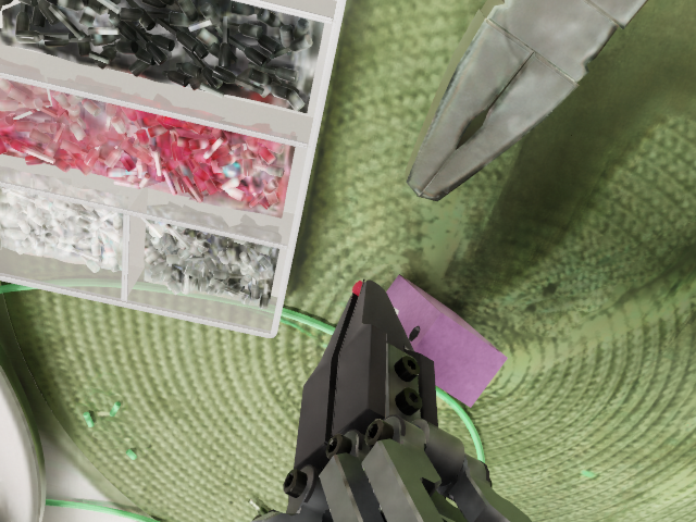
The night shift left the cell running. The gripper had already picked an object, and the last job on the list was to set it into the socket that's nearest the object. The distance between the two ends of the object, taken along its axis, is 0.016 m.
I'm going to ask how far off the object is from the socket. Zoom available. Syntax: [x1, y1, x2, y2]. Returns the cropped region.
[320, 230, 470, 380]
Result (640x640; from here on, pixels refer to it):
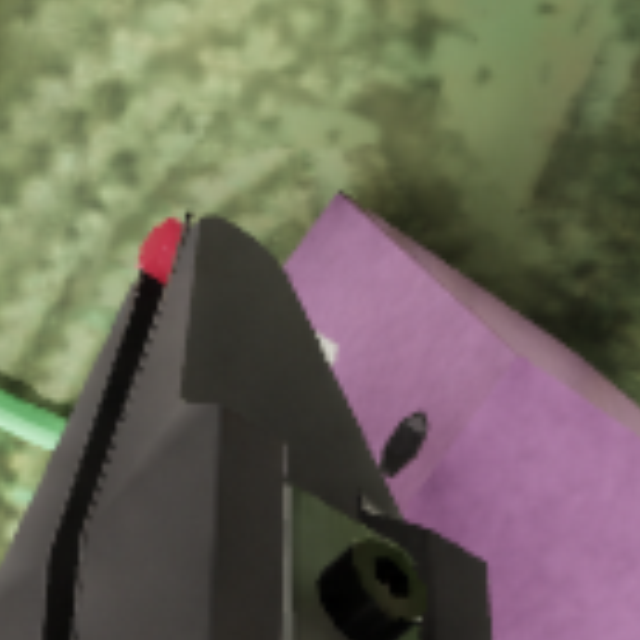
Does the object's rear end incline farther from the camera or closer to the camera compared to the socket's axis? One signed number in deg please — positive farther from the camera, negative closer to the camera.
0
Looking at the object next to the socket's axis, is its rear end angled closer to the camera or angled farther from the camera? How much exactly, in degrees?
0 degrees
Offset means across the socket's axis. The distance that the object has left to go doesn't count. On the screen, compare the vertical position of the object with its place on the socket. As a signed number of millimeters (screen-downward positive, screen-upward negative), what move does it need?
+2 mm
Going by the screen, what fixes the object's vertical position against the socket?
Bring it lower
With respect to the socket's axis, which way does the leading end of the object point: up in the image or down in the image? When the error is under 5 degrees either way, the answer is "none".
none
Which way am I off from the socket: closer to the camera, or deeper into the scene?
Closer to the camera.
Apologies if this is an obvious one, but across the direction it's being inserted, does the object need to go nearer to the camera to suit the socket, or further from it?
further
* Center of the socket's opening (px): (403, 443)
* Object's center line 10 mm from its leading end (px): (215, 285)
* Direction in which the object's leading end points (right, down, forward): [0.78, 0.55, 0.29]
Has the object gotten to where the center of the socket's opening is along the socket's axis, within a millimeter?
No
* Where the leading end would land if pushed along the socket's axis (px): (439, 436)
